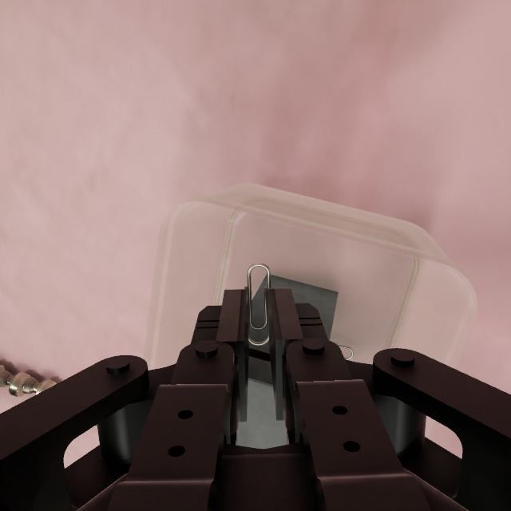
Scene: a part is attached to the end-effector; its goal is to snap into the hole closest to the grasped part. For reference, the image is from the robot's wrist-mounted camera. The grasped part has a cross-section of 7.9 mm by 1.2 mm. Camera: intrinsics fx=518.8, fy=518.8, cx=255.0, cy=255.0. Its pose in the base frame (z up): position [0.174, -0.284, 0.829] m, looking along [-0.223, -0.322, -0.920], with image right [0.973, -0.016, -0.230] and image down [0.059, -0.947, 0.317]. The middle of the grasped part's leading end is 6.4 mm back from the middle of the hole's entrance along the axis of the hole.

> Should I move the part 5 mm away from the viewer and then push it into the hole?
Not yet. Tilt the part's back end 11.5° to the right and 3.2° away from the viewer, pivoting on its leading end. Roll it 15.5° clockwise, as seen from its back end. Then make that move, and slide it straight in.
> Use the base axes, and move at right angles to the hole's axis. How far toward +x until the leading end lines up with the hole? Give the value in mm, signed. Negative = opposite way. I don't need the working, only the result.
-1
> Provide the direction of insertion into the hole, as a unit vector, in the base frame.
[-0.20, -0.98, 0.00]
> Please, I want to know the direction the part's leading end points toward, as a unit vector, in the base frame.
[-0.01, -1.00, -0.08]
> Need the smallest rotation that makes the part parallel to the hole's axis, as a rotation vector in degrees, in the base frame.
[-4, 1, -11]
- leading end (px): (259, 345)
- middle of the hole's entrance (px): (255, 353)
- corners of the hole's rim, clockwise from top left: (240, 345), (273, 354), (270, 361), (236, 352)
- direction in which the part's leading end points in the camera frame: [0.02, 0.92, 0.39]
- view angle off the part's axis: 56.9°
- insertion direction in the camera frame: [-0.18, 0.91, 0.36]
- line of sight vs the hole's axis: 58.4°
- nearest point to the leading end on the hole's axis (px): (258, 336)
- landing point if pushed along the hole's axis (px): (255, 362)
